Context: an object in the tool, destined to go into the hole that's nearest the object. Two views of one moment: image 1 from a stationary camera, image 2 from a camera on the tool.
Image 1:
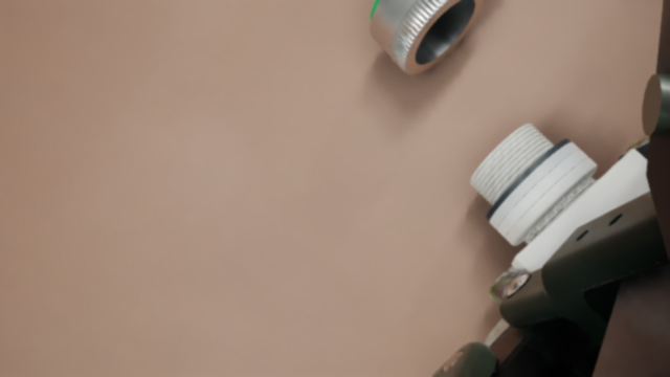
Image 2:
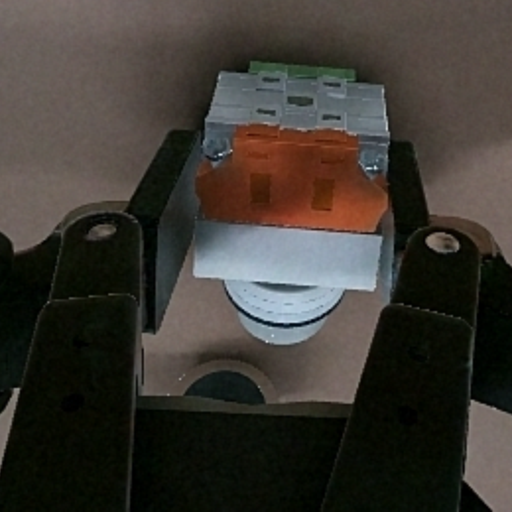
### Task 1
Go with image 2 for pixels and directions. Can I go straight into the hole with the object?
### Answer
Not yet. Move the object 12.9 mm to the left and 2.0 mm nearer to the camera. Then push it straight in.
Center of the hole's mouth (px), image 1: [445, 32]
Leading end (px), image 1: [500, 154]
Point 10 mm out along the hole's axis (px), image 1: [472, 57]
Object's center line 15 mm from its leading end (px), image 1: [544, 196]
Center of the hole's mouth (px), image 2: [222, 411]
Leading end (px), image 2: [282, 305]
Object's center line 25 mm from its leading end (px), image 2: [289, 218]
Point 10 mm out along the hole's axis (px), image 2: [222, 382]
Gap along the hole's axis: 32.4 mm
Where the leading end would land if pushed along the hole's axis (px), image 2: [275, 403]
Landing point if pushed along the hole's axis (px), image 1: [409, 69]
